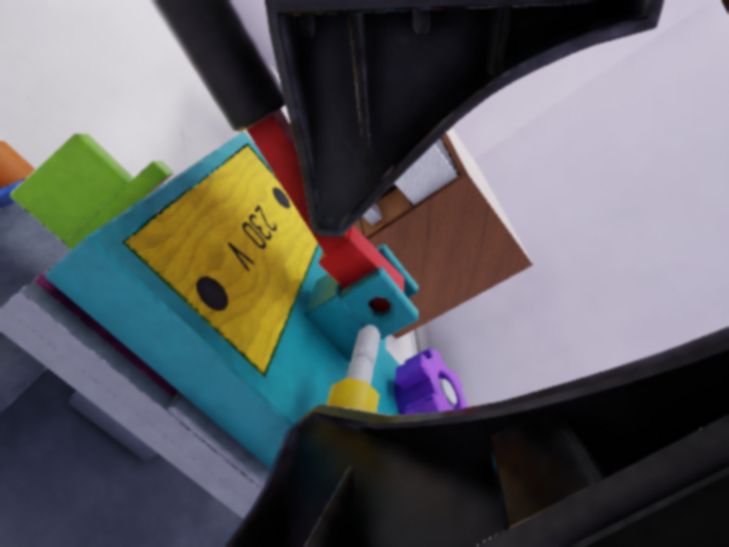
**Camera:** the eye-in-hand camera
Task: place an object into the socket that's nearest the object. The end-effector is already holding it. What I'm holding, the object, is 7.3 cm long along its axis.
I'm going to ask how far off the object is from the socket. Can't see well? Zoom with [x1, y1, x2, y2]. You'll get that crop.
[320, 220, 490, 390]
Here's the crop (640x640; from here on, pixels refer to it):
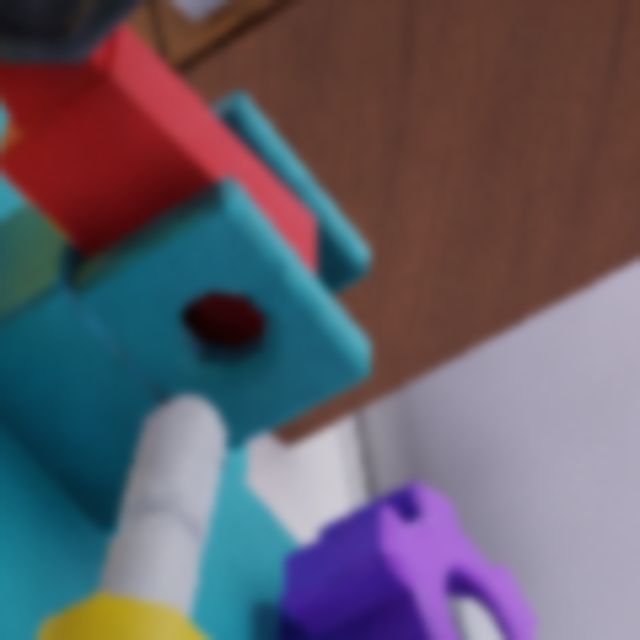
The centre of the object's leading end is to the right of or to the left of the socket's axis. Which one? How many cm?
0.22 cm left
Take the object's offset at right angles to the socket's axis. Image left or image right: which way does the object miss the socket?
Image left
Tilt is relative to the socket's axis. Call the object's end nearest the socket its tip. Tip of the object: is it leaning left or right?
Right.
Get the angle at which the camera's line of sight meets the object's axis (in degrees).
37.9
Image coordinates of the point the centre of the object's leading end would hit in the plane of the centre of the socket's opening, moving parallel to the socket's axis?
(206, 309)
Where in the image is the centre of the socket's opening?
(222, 335)
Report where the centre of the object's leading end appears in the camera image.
(190, 414)
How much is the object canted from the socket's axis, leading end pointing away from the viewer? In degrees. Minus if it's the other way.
-1.7
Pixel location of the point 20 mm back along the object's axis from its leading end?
(158, 547)
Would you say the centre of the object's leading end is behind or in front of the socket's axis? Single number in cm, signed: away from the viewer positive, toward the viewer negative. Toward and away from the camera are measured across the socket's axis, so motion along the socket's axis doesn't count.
-0.32
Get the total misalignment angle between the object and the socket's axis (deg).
3.6
